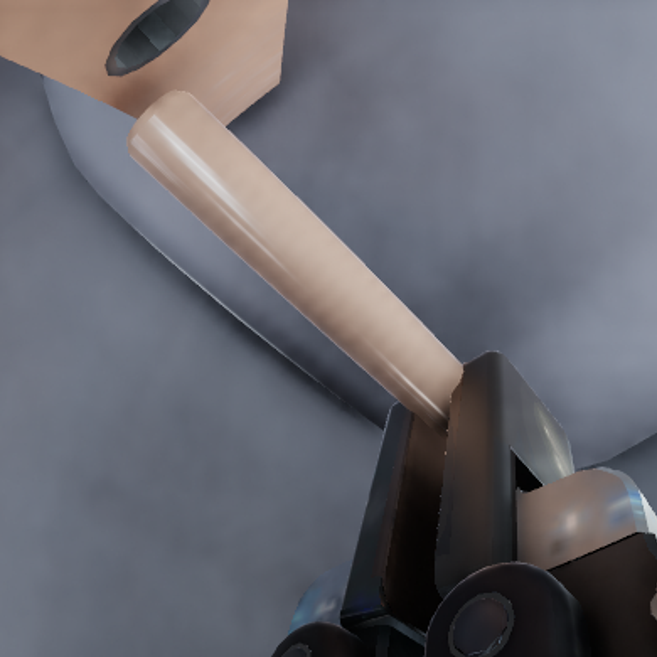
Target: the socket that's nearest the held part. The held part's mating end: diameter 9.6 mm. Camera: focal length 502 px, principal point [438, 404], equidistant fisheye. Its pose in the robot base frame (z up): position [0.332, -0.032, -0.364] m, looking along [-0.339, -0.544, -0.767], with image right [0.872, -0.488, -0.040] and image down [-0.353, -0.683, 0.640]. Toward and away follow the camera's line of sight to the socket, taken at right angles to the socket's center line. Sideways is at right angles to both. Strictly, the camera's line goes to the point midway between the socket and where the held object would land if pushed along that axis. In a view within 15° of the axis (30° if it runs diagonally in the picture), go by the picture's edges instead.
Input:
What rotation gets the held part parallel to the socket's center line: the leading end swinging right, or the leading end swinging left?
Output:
Right

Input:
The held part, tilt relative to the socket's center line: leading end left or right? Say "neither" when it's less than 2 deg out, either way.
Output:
Left

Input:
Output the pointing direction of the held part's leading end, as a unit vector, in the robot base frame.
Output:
[-0.16, 0.99, 0.05]

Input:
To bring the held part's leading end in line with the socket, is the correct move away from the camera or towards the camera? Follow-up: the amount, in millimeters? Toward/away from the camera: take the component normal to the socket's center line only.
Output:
Towards, 7.6 mm

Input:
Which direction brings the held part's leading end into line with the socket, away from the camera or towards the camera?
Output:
Towards

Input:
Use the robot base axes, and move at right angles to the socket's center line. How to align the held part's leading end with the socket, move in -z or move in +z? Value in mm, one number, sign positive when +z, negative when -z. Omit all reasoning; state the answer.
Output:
3.9

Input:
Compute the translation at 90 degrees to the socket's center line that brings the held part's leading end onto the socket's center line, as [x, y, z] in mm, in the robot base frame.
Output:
[9.0, 0.8, 3.9]
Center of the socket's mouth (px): [158, 31]
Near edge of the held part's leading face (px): [142, 110]
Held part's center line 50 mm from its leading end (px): [434, 386]
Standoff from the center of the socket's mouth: 4.8 mm
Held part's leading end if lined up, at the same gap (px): [185, 62]
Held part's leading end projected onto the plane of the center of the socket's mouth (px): [127, 88]
